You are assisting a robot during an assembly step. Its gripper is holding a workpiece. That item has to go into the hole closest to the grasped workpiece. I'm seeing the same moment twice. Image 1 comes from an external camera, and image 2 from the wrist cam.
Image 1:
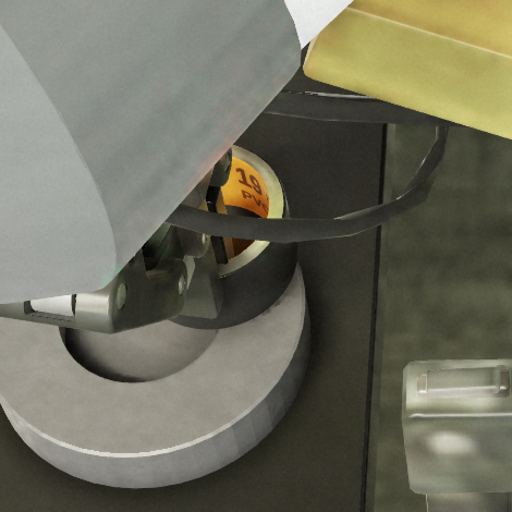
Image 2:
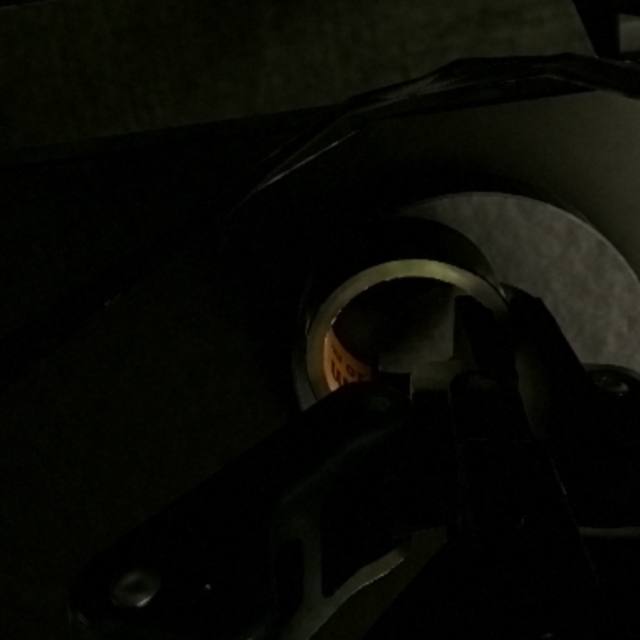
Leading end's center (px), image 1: [215, 259]
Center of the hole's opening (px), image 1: [140, 308]
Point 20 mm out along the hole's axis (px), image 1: [127, 269]
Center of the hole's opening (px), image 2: [472, 366]
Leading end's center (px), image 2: [403, 304]
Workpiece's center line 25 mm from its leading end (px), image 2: [409, 355]
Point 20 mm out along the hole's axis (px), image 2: [485, 410]
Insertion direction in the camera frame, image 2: [0.03, -0.25, 0.97]
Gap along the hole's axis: 2 mm
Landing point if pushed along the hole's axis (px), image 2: [402, 302]
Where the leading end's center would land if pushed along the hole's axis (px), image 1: [216, 262]

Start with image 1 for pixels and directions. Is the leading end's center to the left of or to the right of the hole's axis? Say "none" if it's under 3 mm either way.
Right

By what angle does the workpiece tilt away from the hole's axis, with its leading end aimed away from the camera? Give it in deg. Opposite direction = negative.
-1

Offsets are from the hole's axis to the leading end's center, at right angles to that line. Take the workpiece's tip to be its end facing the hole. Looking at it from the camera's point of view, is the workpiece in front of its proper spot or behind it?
behind

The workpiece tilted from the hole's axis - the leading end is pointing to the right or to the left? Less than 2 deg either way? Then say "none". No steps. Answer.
none

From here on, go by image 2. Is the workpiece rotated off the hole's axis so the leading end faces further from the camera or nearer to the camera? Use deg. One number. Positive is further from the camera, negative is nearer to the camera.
-1
